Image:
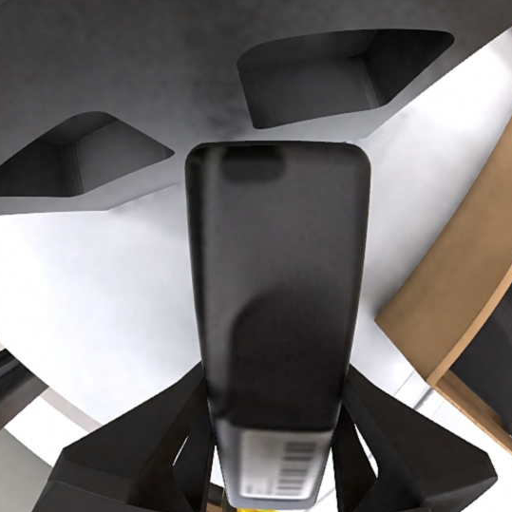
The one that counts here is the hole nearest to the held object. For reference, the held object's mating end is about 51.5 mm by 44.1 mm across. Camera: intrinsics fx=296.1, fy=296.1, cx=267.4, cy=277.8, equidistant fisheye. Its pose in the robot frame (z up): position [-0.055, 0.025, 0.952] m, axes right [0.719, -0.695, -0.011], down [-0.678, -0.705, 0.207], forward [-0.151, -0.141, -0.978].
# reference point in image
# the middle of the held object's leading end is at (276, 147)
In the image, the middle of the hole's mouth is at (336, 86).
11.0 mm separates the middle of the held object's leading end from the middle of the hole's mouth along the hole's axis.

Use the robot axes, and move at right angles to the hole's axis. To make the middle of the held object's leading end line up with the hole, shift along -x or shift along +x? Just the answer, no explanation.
+x

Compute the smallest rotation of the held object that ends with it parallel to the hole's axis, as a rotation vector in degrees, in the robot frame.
[-8, 4, 14]

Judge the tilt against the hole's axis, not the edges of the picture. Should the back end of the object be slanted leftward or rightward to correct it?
It should be slanted rightward.

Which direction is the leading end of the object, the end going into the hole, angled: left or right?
right

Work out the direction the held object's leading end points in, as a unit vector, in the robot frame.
[0.68, 0.72, 0.16]

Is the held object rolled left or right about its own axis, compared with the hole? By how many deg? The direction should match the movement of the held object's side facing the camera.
1° left

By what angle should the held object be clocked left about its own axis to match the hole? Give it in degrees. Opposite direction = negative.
-1

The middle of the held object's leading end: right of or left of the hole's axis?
Left

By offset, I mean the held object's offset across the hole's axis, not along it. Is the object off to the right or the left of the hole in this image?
The left

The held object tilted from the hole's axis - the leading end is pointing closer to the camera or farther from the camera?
Closer

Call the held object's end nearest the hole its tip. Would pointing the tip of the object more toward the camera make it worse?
Yes

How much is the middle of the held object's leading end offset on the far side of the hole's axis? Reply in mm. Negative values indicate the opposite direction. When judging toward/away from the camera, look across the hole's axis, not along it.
+8

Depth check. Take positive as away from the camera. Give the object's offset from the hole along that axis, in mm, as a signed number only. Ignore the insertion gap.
+8
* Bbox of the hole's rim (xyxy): [232, 33, 465, 132]
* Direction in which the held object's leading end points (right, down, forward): [-0.01, -0.93, -0.36]
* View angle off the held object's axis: 85°
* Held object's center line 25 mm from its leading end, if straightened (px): (297, 228)
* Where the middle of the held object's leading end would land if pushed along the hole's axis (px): (267, 113)
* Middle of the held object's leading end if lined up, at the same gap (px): (348, 122)
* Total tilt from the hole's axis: 16°
